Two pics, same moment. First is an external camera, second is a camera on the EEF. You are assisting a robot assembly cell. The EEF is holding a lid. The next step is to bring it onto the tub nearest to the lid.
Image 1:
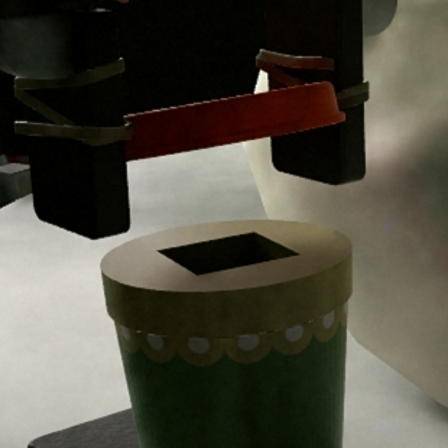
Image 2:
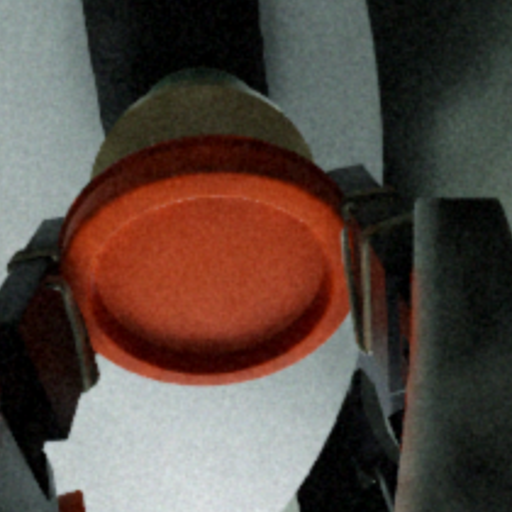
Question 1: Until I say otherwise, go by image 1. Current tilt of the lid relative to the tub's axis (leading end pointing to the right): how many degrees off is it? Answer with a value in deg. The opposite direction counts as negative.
5
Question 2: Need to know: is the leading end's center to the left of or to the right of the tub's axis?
Left
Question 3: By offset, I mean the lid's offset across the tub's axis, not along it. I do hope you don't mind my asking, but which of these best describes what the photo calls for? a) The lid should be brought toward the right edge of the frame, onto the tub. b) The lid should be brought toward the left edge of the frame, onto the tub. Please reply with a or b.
a
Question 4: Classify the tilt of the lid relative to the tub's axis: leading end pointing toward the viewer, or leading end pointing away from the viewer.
Toward
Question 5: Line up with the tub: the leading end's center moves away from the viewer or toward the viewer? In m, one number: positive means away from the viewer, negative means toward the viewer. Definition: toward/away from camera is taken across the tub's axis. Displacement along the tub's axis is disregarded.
-0.004
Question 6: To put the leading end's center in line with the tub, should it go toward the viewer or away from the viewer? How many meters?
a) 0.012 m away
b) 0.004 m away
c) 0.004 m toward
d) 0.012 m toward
c
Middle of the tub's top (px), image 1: (227,251)
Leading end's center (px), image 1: (207,144)
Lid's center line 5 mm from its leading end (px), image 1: (202,117)
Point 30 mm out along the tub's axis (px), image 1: (212,91)
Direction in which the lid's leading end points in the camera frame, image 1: [0.17, 0.98, 0.12]
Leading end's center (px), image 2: (209,267)
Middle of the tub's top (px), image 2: (204,200)
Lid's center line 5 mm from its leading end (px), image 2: (211,287)
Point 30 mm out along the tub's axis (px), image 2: (211,277)
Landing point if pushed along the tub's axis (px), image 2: (205,219)
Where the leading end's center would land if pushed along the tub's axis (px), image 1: (216,246)
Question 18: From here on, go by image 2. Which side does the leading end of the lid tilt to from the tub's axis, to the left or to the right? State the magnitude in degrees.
0 degrees
